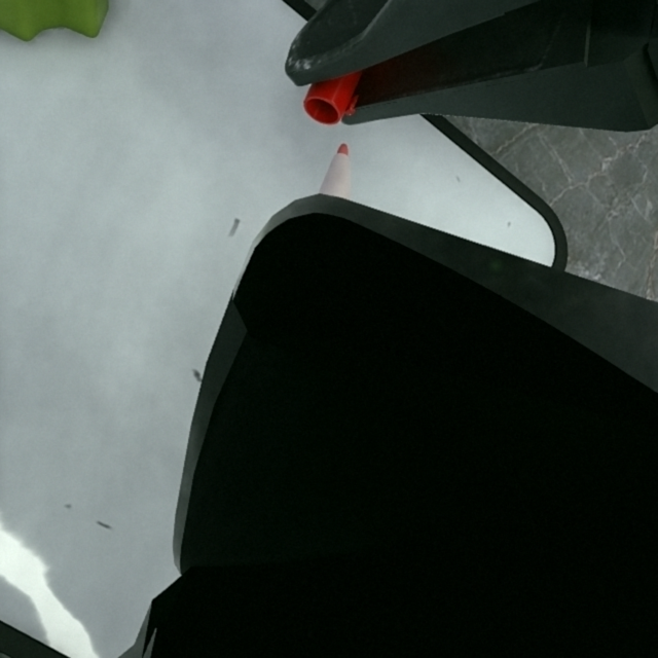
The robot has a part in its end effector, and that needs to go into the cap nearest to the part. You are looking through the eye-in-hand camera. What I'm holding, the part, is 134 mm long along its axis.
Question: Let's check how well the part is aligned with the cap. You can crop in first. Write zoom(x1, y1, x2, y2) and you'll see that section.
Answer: zoom(290, 40, 450, 200)
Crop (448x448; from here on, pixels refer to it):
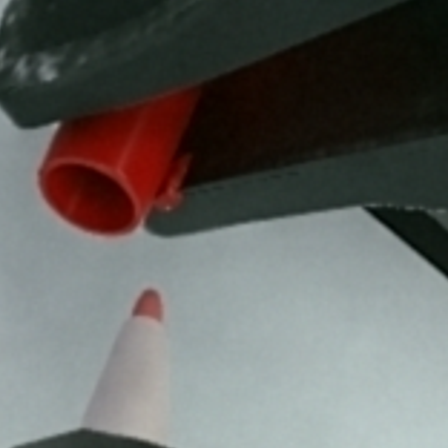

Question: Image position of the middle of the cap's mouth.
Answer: [89, 198]

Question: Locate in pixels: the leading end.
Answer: [152, 291]

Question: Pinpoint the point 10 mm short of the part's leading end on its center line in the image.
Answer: [134, 384]

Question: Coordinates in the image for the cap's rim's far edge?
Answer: [79, 224]

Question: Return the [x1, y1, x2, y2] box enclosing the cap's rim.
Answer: [45, 163, 135, 231]

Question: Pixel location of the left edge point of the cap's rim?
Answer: [45, 176]

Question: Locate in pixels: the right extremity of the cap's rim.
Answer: [134, 219]

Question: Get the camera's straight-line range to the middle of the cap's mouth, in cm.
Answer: 15.8 cm

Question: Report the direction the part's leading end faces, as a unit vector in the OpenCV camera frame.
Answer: [0.17, -0.93, 0.32]

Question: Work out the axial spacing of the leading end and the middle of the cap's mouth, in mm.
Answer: 5 mm

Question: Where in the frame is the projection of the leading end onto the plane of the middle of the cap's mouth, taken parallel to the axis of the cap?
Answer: [172, 243]

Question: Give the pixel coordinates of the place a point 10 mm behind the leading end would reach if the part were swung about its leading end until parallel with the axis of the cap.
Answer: [113, 381]

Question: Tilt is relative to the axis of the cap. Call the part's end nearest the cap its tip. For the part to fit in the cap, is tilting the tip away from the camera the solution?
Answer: No

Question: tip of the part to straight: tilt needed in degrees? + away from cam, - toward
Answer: -4.7°

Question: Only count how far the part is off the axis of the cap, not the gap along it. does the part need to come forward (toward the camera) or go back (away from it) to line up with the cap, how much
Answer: forward, 1 mm

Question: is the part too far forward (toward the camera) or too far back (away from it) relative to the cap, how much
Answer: too far back, 1 mm
